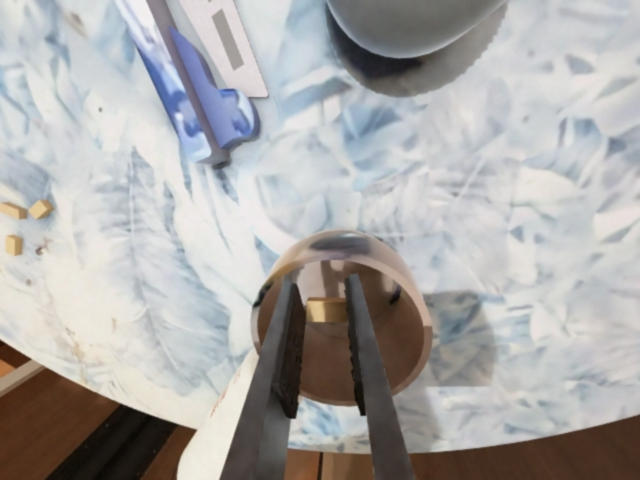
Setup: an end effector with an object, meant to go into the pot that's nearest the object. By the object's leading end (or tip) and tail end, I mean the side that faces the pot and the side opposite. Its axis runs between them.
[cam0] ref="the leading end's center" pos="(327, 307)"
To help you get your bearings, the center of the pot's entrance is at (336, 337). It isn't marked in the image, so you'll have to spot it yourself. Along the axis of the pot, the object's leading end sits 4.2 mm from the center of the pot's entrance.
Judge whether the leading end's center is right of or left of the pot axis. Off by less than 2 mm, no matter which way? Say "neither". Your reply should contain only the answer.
Left
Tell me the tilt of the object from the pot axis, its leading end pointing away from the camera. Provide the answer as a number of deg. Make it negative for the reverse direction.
11.4
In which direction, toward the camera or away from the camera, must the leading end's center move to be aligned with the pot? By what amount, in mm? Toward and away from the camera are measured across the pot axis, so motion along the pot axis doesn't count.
21 mm away
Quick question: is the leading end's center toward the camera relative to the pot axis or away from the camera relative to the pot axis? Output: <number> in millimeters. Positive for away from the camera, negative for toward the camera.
-21
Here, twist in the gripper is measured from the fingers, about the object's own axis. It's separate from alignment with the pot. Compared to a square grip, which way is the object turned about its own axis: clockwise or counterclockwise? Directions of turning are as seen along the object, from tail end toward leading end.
Clockwise
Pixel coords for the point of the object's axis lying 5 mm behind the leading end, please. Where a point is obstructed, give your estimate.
(326, 311)
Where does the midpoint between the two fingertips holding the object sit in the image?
(324, 298)
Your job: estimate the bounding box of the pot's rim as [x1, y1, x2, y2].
[257, 260, 424, 401]
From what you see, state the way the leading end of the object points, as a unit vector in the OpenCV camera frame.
[0.10, -0.08, 0.99]
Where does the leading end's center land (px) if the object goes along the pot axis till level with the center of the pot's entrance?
(328, 302)
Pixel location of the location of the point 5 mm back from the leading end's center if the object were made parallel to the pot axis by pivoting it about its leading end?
(326, 313)
